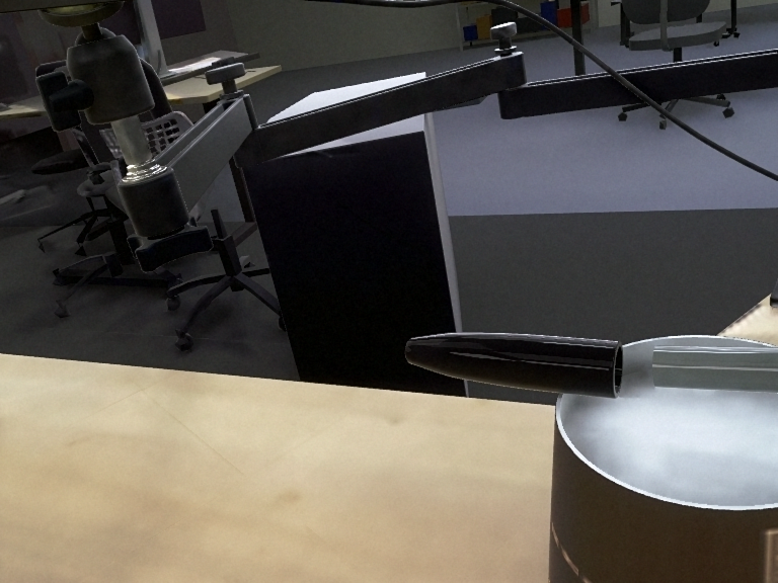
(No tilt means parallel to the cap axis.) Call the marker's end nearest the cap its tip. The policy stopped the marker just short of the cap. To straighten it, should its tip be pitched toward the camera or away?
Its tip should be pitched toward the camera.
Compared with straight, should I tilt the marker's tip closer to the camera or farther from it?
Closer to the camera.
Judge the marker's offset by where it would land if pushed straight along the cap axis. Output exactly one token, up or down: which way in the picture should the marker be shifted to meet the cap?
down
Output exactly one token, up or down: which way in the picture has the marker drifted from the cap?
up
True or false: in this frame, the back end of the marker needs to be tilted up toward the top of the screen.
False
